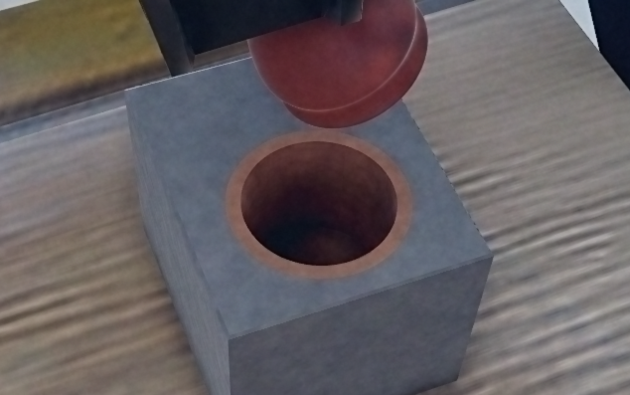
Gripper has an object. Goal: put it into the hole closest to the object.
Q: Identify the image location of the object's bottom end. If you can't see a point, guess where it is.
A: [352, 59]

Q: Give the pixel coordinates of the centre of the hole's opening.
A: [319, 201]

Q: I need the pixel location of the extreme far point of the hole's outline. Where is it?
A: [324, 141]

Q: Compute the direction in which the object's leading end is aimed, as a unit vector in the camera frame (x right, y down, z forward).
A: [0.41, 0.36, 0.84]

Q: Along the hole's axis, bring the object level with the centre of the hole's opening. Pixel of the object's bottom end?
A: [339, 205]

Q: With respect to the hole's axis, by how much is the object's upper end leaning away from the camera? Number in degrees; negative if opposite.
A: -11.2

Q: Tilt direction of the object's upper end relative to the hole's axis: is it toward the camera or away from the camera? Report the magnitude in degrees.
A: toward, 11.2°

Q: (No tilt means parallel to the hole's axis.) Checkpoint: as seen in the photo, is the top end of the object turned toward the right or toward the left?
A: left

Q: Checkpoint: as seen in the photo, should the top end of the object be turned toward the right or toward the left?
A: right

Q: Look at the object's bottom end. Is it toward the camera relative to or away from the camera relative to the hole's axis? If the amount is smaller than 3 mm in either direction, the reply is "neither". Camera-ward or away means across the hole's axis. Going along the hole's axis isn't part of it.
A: neither

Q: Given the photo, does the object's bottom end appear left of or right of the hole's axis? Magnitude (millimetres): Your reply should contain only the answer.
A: right, 3.6 mm
